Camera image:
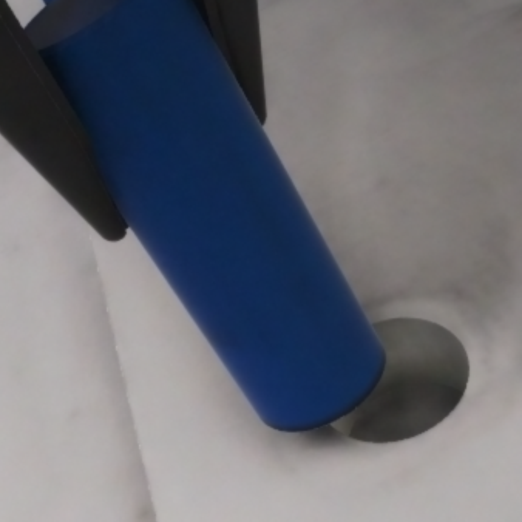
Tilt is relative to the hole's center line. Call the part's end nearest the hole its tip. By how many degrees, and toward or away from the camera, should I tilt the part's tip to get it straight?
13.0 degrees, away from the camera.
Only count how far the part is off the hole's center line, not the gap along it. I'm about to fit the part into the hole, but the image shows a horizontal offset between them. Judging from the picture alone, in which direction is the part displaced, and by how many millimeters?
Left, 7.3 mm.
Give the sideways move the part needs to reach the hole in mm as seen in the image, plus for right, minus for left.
+7.3 mm
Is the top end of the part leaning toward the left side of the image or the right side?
Left side
